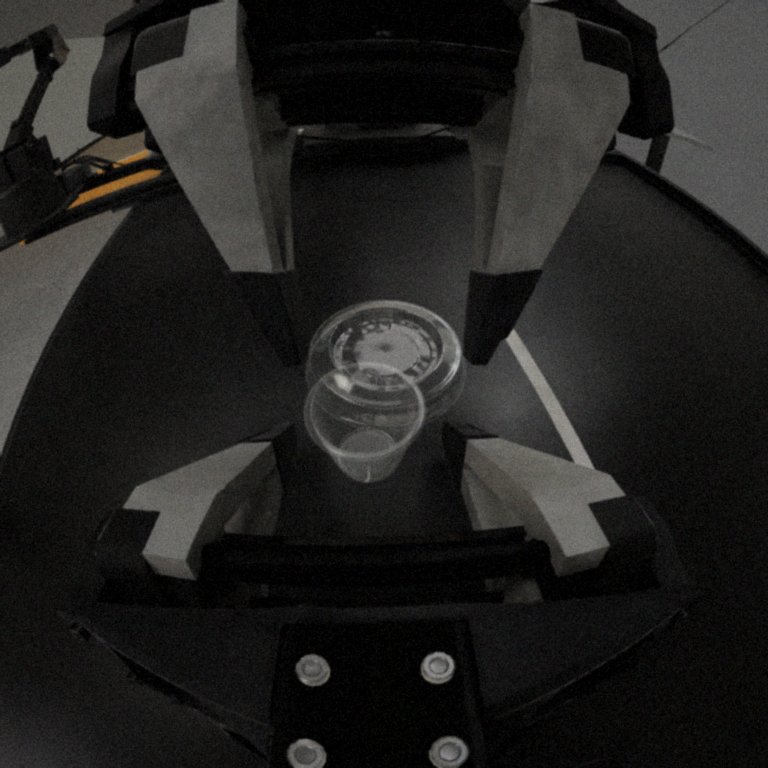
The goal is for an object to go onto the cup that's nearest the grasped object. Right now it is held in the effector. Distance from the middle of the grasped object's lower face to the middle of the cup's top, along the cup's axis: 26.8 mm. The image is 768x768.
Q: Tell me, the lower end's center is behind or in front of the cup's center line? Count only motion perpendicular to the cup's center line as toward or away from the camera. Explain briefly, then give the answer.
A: Lower end at [386, 363], cup at [364, 405]
Gap along the axis ≈ 26.8 mm
Pushed straight on, it lands at [386, 415]
Its miss has a component of 11.2 px toward the viewer
Scale that way ≈ 2.3 px/mm
Offset = 11.2 / 2.3 = 4.9 mm
=> in front
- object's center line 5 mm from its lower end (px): [386, 351]
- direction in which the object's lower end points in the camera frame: [0.00, 0.65, 0.76]
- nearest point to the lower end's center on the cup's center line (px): [360, 352]
